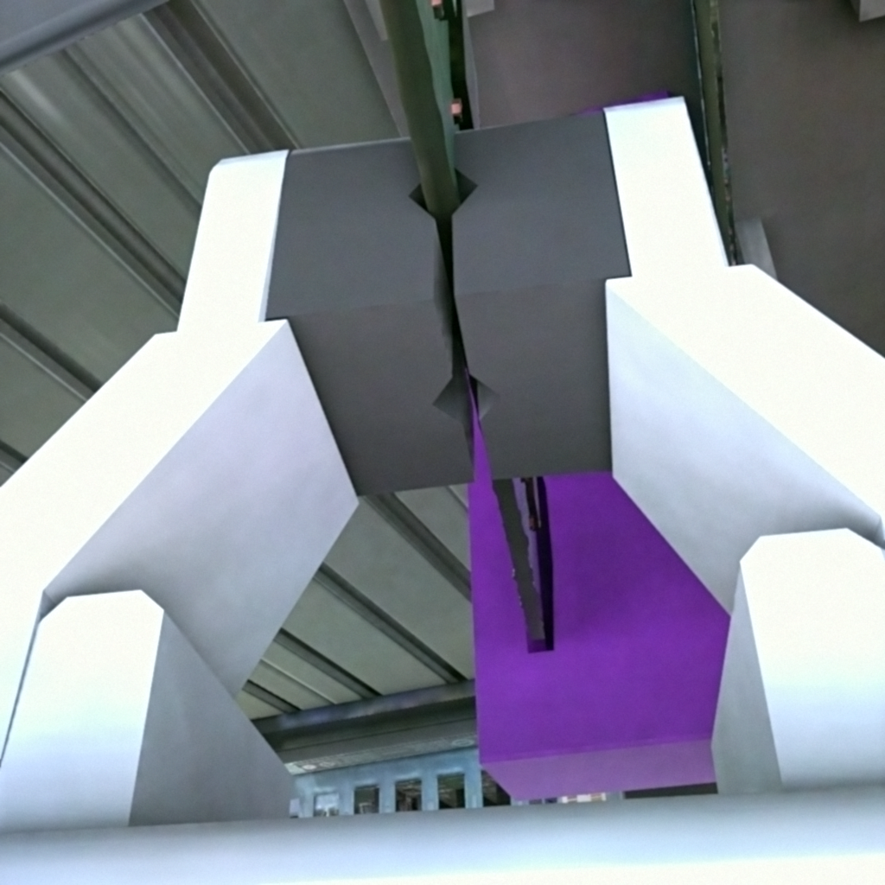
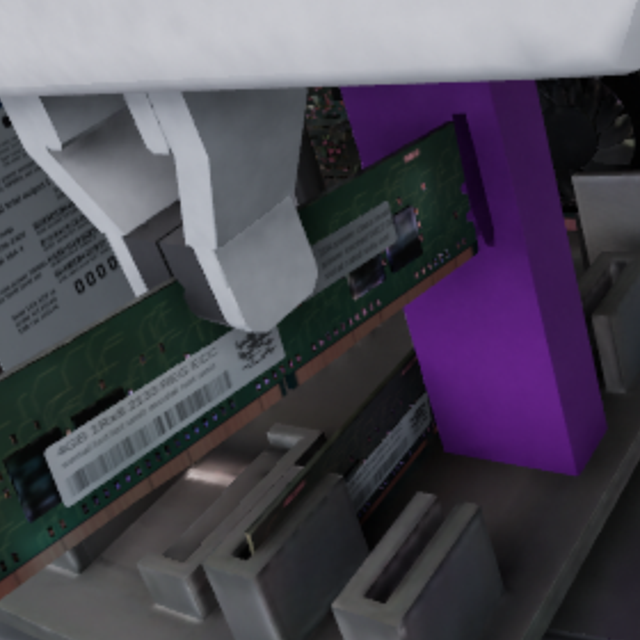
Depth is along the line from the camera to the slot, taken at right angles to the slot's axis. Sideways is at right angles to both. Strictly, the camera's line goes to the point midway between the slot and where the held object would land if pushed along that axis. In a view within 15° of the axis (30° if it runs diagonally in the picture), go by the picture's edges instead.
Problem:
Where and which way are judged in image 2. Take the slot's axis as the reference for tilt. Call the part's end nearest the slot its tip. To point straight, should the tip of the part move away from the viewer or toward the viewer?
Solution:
away

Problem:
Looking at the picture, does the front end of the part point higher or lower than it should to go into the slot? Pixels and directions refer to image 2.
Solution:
lower

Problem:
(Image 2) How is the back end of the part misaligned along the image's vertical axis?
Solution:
Tilted up
